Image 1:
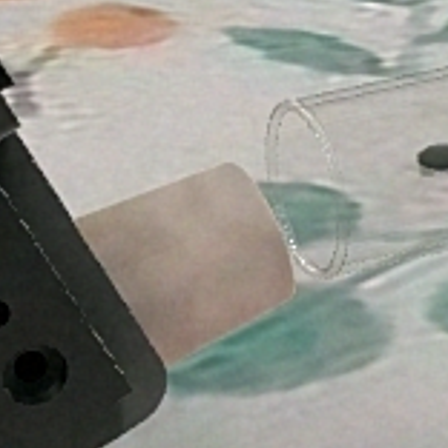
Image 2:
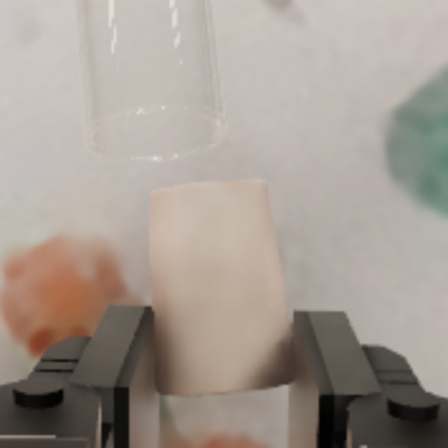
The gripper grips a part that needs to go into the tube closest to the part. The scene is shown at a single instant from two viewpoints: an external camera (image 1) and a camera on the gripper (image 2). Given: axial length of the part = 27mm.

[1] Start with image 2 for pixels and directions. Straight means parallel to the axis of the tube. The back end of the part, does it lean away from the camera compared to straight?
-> Yes
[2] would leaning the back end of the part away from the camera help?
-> no
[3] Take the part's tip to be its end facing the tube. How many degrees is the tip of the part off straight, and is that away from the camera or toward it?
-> 13.3°, toward the camera
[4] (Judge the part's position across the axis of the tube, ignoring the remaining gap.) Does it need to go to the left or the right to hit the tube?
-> left
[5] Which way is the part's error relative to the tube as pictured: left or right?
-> Right
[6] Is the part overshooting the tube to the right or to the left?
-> right
